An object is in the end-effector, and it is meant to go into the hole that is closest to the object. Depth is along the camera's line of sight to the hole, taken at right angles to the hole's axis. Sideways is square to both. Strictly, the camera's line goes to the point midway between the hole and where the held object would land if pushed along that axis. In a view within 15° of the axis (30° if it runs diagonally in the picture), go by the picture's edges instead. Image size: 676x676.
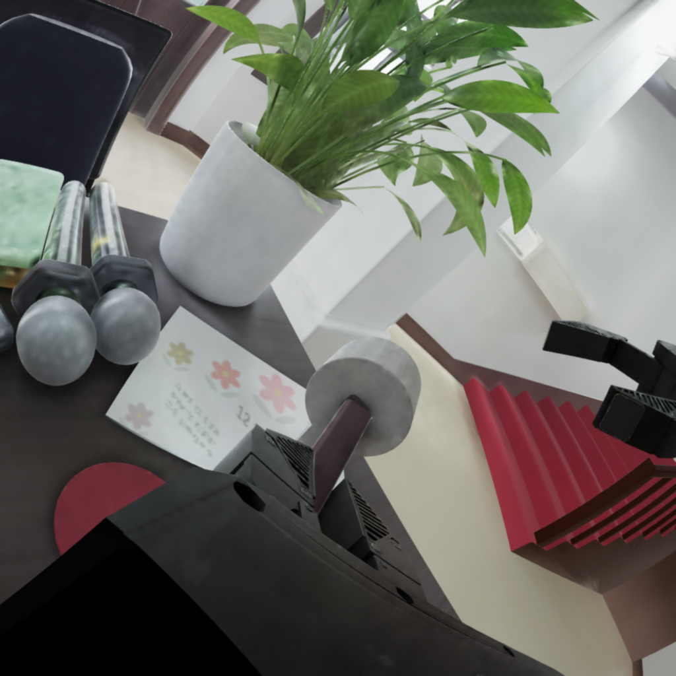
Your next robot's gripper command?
Swing the object's rear end 5.0° to the near side, pivoting on its leading end. Twist it 11.2° clockwise, as seen from its rear end. Shift the object 0.8 mm to the far side. Then slide it straight in.
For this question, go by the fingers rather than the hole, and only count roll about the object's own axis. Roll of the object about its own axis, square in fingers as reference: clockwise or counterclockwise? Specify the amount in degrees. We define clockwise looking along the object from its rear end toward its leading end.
Counterclockwise, 9.5°
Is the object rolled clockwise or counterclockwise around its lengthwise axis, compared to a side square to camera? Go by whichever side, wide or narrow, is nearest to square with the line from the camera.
Clockwise
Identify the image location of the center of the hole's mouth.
(356, 410)
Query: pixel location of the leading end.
(354, 413)
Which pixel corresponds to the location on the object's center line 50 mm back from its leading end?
(325, 461)
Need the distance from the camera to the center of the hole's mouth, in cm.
23.3 cm
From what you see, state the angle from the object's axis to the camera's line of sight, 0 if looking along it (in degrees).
38.1°
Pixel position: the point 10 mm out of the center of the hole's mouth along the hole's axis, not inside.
(352, 417)
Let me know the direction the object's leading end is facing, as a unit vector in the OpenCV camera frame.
[0.36, -0.34, 0.87]
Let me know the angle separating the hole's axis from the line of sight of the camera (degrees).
32.5°
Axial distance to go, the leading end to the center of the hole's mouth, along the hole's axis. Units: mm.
5.6 mm
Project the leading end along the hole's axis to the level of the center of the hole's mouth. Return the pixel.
(357, 410)
